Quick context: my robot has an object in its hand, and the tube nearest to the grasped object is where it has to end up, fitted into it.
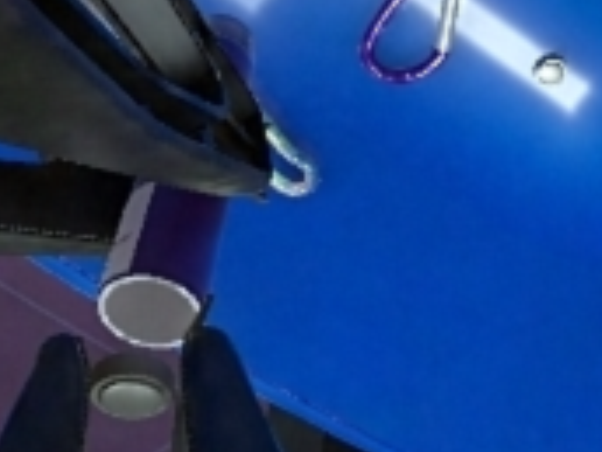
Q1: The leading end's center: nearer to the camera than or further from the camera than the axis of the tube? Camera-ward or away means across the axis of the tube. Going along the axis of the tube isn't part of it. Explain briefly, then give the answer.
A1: Leading end at (132, 374), tube at (150, 312)
Gap along the axis ≈ 11.5 mm
Pushed straight in, it lands at (154, 299)
Its miss has a component of 13.2 px nearer to the camera
Scale that way ≈ 5.75 px/mm
Offset = 13.2 / 5.75 = 2.3 mm
Answer: Nearer

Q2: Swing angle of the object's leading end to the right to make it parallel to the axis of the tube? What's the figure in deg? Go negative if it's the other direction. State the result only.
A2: 11
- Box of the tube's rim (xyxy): [104, 279, 196, 343]
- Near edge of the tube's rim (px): (159, 282)
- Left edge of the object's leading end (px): (90, 369)
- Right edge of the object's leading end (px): (173, 379)
